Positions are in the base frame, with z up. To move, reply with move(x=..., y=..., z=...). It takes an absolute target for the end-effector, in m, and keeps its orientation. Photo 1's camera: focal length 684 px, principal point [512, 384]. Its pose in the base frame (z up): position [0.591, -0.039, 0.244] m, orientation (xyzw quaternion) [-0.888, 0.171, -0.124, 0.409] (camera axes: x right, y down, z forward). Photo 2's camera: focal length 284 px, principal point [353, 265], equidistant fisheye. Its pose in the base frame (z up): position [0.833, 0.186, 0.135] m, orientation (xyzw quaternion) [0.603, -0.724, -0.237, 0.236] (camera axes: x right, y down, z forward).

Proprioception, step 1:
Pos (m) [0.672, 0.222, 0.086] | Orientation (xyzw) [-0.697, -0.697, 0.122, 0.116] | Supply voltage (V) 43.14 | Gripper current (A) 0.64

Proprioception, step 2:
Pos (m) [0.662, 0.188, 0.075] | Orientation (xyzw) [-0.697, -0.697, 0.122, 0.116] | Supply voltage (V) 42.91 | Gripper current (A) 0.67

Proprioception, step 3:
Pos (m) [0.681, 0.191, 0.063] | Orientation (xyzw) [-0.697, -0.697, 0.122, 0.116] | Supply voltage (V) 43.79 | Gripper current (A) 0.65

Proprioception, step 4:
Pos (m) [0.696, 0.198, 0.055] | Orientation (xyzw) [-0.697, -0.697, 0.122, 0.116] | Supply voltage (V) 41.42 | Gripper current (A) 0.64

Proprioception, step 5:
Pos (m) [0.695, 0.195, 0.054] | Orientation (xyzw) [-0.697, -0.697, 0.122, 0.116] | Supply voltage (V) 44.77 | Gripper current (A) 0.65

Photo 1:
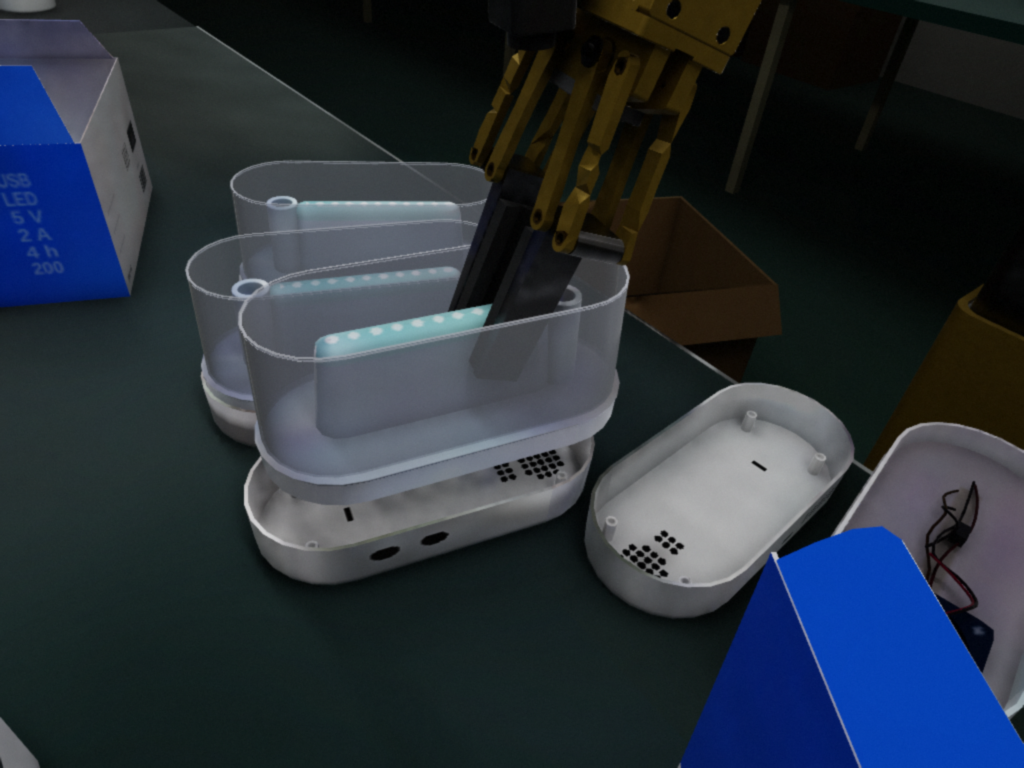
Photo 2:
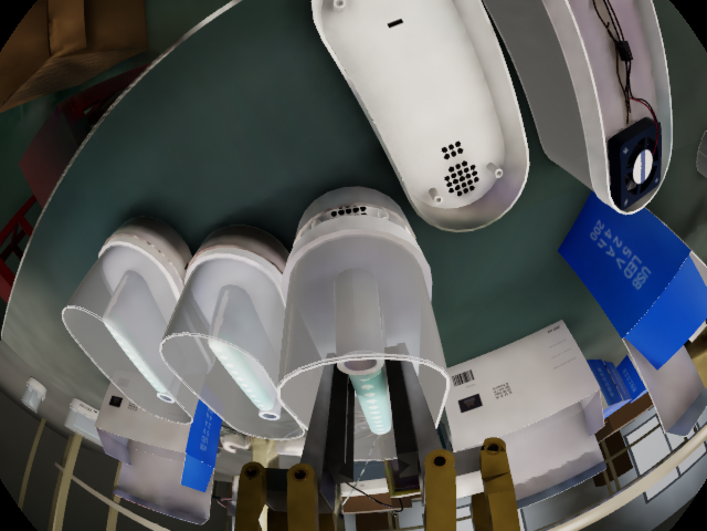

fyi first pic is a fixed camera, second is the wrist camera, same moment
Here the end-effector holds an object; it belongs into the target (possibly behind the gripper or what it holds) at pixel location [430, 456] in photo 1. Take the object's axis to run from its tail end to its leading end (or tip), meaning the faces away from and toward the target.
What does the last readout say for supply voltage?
44.77 V
